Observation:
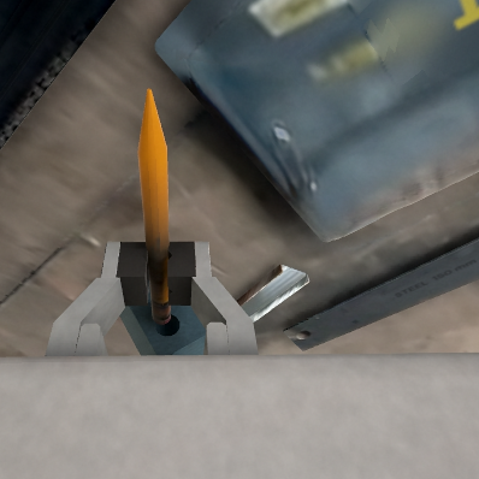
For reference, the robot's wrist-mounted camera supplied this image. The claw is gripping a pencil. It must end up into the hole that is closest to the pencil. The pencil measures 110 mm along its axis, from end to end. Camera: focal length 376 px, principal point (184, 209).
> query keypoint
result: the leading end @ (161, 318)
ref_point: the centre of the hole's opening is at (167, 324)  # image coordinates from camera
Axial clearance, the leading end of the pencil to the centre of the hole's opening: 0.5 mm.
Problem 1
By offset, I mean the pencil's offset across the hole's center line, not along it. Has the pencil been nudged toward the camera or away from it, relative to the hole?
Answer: Away from it
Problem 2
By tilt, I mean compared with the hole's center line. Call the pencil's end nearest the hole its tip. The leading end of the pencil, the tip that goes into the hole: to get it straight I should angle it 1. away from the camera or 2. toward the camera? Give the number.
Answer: 2
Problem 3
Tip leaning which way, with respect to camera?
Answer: Away from the camera.
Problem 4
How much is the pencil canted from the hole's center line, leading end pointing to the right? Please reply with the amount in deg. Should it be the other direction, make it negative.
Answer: 0
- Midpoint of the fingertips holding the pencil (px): (158, 249)
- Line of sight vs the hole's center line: 32°
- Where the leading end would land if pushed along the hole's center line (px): (161, 319)
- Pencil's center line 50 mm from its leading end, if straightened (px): (157, 240)
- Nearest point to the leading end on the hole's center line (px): (167, 324)
